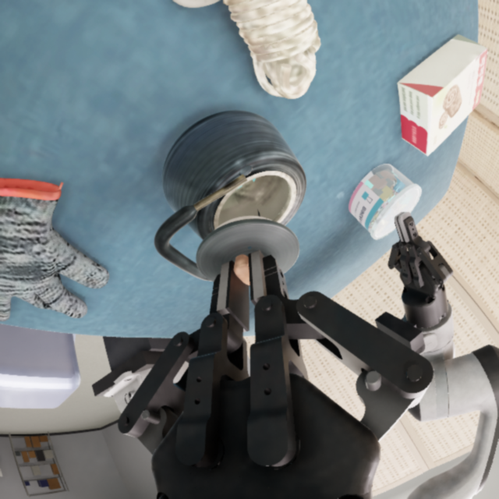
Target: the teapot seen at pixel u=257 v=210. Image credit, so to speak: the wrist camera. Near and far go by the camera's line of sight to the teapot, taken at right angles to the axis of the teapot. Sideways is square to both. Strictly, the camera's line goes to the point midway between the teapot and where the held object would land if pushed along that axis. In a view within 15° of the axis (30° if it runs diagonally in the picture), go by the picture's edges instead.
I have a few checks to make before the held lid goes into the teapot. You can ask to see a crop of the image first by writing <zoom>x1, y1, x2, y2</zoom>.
<zoom>140, 160, 330, 350</zoom>
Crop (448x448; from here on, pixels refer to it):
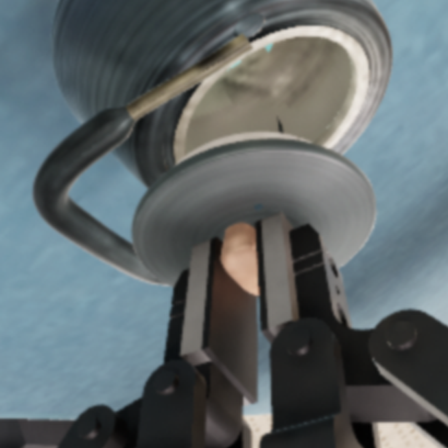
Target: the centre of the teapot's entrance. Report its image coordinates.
[277, 119]
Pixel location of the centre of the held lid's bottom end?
[250, 198]
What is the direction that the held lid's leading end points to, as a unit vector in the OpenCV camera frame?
[-0.14, -0.77, 0.62]
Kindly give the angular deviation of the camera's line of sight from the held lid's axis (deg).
50
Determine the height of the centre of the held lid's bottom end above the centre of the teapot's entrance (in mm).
14
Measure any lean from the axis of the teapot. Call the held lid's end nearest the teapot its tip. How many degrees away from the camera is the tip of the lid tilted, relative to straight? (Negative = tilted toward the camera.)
11°
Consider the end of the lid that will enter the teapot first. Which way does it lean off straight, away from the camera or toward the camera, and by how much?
Away from the camera, 11°
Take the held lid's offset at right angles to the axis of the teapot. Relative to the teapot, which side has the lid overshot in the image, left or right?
Left
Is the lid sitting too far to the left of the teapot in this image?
Yes
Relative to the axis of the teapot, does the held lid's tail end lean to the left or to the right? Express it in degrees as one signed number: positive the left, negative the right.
16
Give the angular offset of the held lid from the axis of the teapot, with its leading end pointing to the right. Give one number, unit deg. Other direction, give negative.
16
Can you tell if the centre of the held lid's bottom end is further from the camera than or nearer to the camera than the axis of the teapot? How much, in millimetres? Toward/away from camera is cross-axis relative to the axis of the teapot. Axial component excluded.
3 mm further
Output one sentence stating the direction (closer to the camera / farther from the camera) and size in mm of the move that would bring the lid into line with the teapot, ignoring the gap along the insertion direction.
Move it 3 mm closer to the camera.
